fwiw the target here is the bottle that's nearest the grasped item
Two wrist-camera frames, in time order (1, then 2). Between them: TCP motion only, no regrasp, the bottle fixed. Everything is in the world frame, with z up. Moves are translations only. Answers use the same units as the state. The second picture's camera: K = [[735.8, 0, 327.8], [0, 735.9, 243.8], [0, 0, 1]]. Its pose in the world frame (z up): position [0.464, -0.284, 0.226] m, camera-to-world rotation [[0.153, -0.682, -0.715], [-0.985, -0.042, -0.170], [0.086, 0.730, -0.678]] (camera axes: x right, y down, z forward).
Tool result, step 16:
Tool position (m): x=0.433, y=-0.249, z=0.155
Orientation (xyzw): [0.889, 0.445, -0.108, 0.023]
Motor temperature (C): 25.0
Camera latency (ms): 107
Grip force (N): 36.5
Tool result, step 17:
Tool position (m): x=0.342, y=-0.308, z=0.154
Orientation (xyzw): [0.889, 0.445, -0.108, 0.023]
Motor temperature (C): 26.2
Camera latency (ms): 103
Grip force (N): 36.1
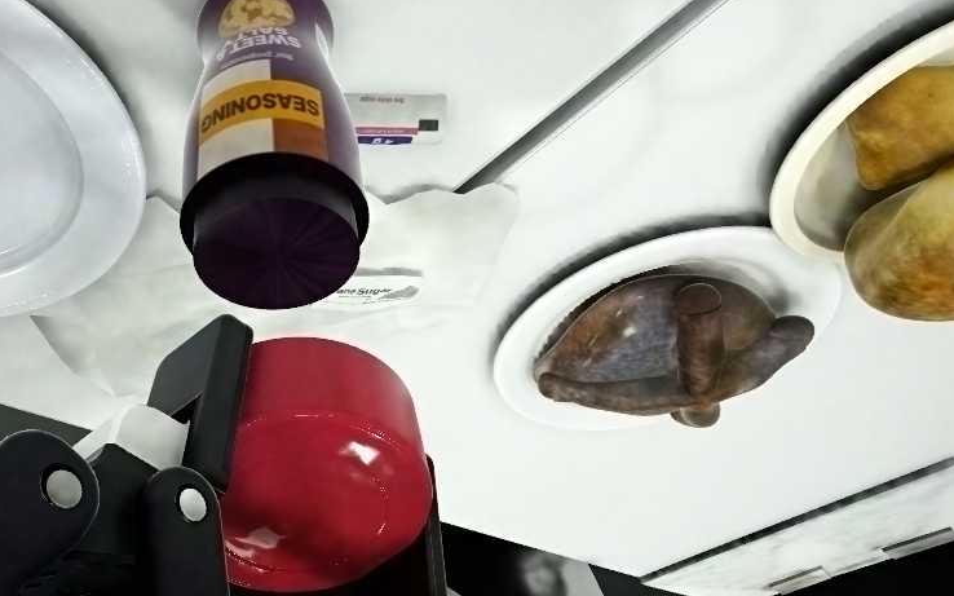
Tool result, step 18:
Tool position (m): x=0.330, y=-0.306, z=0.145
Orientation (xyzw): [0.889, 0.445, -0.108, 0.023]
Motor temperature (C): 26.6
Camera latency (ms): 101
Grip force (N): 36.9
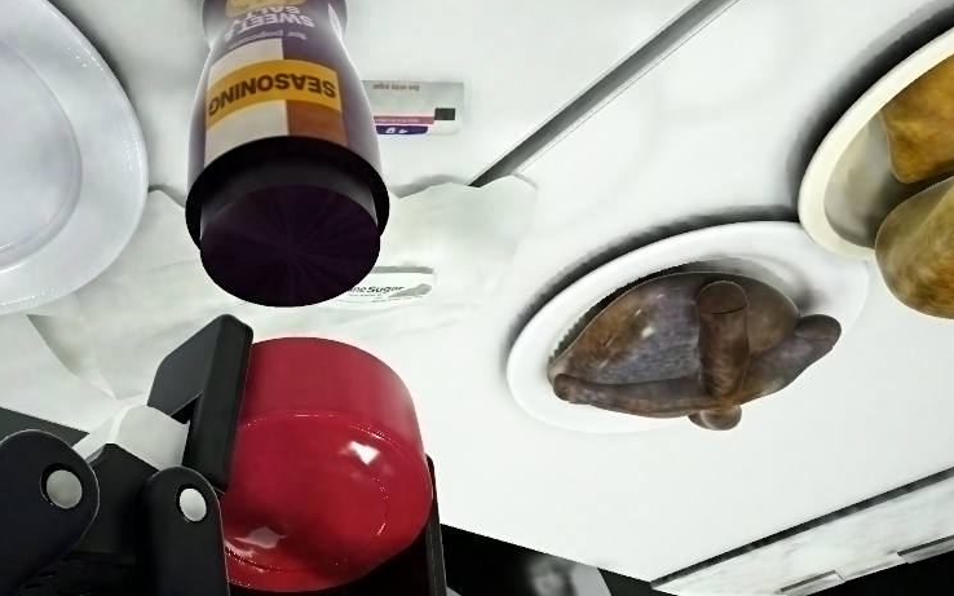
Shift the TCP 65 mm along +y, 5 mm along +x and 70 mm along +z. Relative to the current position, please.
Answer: x=0.005, y=0.065, z=0.070

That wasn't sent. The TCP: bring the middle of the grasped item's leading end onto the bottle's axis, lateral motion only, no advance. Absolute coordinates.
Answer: x=0.339, y=-0.306, z=0.145

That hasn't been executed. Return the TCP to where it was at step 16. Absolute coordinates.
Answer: x=0.433, y=-0.249, z=0.155
